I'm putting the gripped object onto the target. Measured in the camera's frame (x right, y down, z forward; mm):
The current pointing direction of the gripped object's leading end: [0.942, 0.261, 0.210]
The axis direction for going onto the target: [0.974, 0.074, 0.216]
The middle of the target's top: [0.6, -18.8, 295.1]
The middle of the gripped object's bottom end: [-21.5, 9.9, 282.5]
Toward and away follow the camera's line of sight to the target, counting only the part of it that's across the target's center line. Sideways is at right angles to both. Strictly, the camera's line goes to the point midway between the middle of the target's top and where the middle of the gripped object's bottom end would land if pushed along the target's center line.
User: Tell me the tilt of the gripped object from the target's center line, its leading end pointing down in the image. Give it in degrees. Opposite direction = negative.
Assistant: 11

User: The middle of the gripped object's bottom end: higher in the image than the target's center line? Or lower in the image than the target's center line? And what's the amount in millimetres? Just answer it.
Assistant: Lower, 30.2 mm

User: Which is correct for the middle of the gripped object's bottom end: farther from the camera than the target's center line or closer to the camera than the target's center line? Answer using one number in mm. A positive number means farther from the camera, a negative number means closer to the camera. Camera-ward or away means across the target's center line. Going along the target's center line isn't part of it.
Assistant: -8.4
